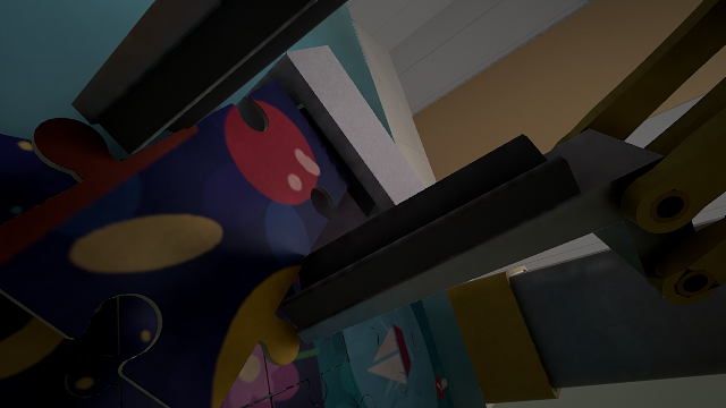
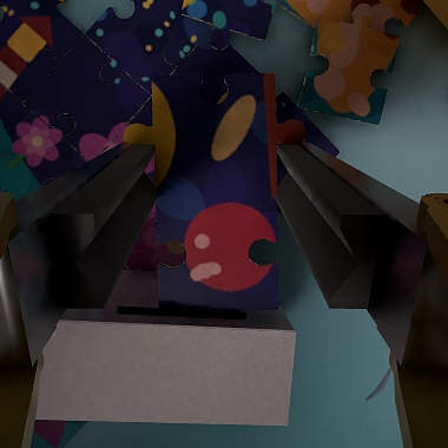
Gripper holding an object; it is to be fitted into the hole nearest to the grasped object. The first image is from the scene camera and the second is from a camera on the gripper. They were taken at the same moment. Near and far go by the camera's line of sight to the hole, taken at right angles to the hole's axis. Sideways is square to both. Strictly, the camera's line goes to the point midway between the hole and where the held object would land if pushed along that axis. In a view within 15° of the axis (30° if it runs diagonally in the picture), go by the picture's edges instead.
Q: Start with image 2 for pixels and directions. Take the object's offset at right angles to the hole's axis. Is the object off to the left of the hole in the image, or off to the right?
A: It's off to the right.
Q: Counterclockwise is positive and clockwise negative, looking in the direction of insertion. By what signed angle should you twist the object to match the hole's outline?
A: +4.3°
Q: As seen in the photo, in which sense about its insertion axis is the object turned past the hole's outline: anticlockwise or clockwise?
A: clockwise
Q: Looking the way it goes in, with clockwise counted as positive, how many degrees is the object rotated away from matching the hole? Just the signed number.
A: +4.3
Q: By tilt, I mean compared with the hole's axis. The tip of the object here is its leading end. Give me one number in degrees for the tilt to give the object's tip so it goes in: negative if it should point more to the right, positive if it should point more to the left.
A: +5.7°
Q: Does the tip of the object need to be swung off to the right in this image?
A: No.
